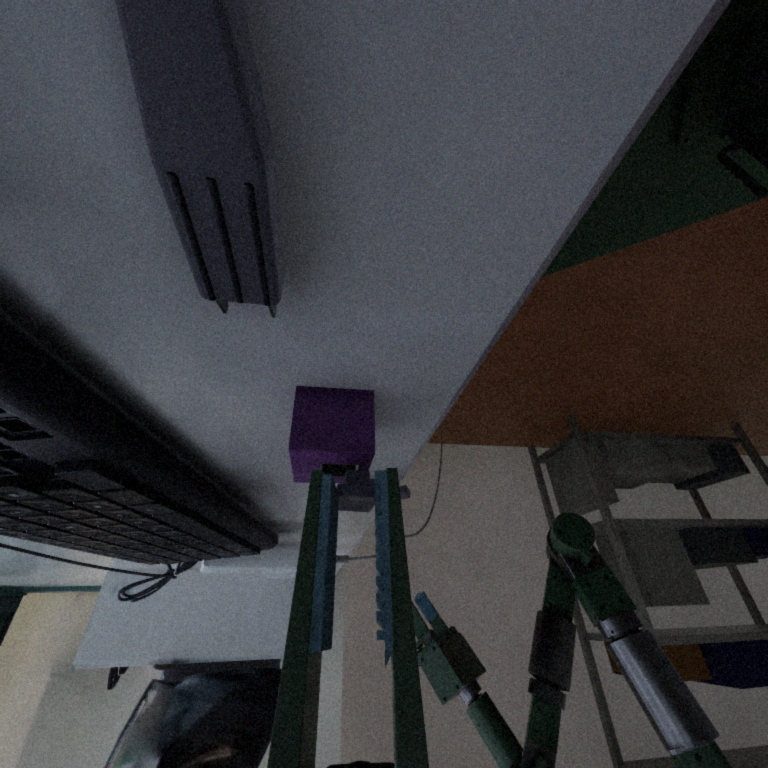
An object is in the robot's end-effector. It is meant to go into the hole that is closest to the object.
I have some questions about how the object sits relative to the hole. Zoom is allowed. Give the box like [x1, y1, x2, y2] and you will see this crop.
[300, 400, 430, 530]
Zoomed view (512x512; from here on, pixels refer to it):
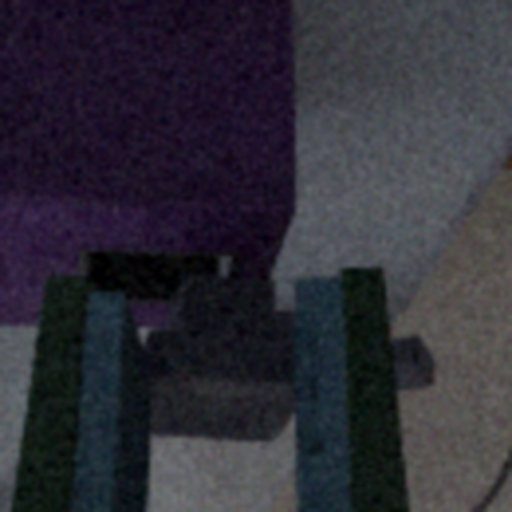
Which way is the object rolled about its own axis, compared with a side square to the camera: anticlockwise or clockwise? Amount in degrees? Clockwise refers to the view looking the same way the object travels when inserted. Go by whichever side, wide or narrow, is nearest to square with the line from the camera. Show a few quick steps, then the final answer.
Across its leading end, its midline runs from [176, 292] to [264, 300]
Square to the camera, that would run from [176, 296] to [265, 296]
So it's rolled about 11° clockwise
Final answer: clockwise, 11°
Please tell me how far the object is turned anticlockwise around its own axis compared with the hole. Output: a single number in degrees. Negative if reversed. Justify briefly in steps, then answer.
Across its leading end, its midline runs from [176, 292] to [264, 300]
Matched to the hole, that would run from [176, 294] to [265, 298]
So it's rolled about 6° clockwise
Final answer: -6
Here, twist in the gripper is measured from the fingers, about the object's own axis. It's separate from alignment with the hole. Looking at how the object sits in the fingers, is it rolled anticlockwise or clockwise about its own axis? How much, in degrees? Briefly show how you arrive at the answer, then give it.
Across its leading end, its midline runs from [176, 292] to [264, 300]
Square in the fingers, that would run from [176, 297] to [265, 295]
So it's rolled about 15° clockwise
Final answer: clockwise, 15°
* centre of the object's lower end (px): [221, 296]
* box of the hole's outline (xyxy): [86, 252, 233, 302]
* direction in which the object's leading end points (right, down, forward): [-0.03, -0.78, 0.63]
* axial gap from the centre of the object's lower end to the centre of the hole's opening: 1.8 mm
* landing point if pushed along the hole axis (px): [221, 278]
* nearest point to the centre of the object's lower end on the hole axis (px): [156, 296]
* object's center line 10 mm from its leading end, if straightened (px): [219, 400]
